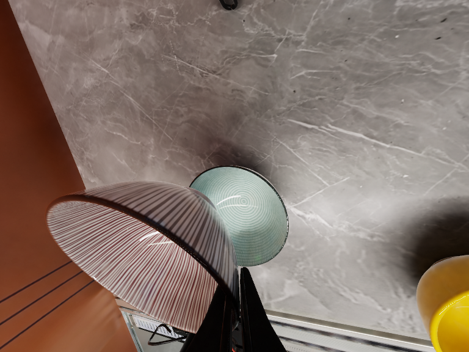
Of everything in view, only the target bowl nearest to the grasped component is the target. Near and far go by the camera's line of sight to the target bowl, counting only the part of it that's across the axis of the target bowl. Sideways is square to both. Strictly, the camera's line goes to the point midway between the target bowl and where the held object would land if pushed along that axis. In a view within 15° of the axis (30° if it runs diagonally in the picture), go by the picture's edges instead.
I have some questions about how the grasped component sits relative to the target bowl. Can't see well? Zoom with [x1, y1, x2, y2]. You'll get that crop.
[100, 50, 360, 310]
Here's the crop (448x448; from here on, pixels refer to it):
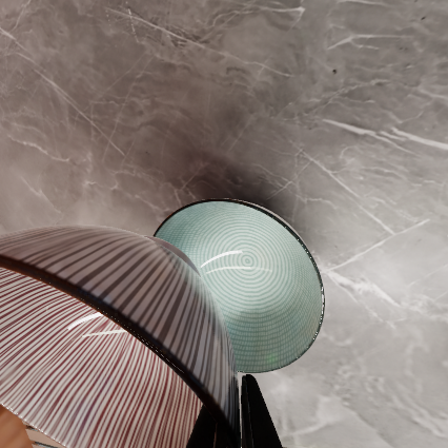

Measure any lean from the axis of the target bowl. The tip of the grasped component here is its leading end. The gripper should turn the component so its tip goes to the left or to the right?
So the tip goes to the right.

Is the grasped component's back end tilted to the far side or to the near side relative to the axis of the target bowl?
far side

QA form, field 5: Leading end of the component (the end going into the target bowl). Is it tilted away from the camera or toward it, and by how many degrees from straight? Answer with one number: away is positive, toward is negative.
-9.3°
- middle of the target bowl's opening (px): x=225, y=291
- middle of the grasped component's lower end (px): x=158, y=275
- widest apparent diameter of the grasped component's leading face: 99 px
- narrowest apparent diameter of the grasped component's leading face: 64 px
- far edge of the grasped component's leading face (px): x=139, y=297
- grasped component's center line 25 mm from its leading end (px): x=129, y=314
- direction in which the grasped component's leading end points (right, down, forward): [0.28, -0.48, 0.83]
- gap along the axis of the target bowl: 30.5 mm
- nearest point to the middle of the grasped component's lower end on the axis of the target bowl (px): x=203, y=322
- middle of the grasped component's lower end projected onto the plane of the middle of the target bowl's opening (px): x=187, y=253
